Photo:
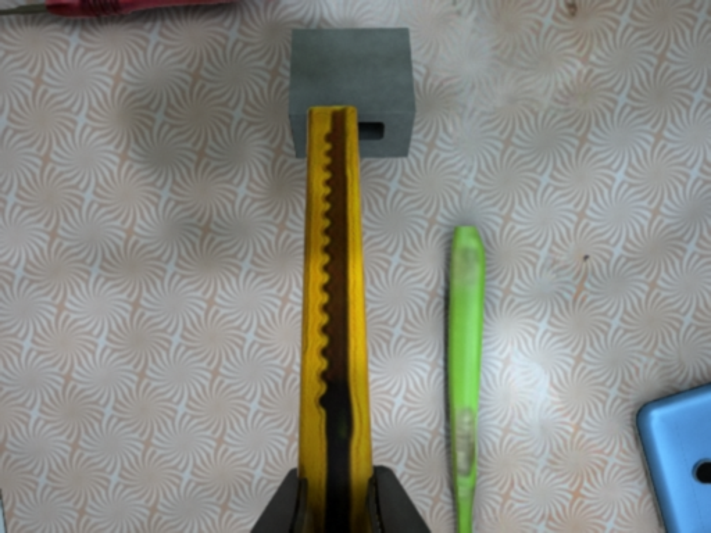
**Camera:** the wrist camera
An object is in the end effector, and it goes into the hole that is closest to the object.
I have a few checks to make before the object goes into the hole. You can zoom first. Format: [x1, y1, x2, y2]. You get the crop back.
[220, 10, 510, 300]
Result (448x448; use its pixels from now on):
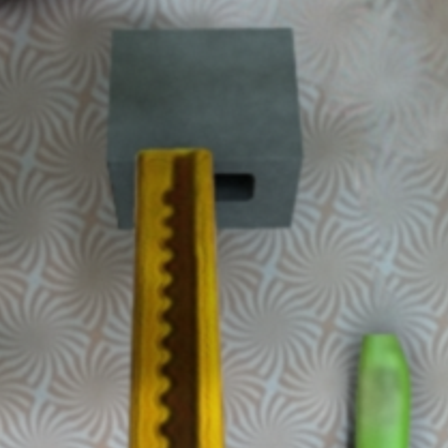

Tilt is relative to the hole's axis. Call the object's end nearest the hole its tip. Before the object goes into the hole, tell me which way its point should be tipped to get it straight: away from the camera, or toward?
Toward

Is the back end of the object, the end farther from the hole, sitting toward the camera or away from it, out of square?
Toward the camera

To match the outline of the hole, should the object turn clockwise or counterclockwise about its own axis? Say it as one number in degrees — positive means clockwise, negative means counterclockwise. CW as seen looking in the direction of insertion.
0

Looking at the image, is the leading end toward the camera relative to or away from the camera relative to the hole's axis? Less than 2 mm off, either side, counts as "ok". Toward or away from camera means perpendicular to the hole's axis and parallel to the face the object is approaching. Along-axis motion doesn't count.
toward

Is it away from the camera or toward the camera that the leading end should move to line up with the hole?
away

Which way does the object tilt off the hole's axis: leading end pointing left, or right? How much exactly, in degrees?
left, 1 degree

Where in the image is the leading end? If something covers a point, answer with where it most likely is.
x=174, y=162

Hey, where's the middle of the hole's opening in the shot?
x=218, y=187

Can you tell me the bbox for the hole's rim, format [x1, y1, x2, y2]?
[182, 173, 255, 201]

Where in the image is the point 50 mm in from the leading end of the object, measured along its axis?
x=176, y=393

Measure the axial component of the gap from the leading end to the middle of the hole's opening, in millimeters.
4 mm

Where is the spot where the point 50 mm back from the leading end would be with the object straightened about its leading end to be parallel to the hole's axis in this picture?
x=174, y=410

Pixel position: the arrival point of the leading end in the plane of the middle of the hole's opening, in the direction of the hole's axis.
x=174, y=146
